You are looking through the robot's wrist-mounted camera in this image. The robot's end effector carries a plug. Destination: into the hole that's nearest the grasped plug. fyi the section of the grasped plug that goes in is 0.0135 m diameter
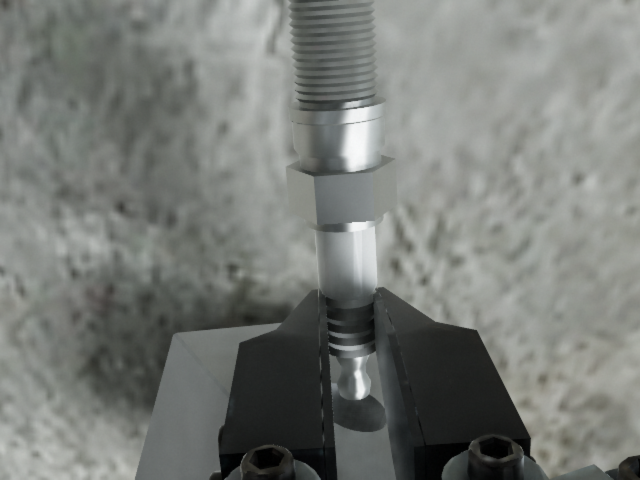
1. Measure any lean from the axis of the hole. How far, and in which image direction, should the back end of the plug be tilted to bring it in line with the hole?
21° to the right

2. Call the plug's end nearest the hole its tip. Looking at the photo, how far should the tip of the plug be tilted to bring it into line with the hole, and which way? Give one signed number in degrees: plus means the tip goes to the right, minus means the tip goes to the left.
-21°

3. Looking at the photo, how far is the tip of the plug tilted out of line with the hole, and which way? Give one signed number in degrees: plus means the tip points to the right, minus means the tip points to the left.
21°

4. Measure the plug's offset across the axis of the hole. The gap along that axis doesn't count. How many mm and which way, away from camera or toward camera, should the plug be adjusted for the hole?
1 mm away from the camera.

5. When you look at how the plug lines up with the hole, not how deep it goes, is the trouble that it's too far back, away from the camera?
No
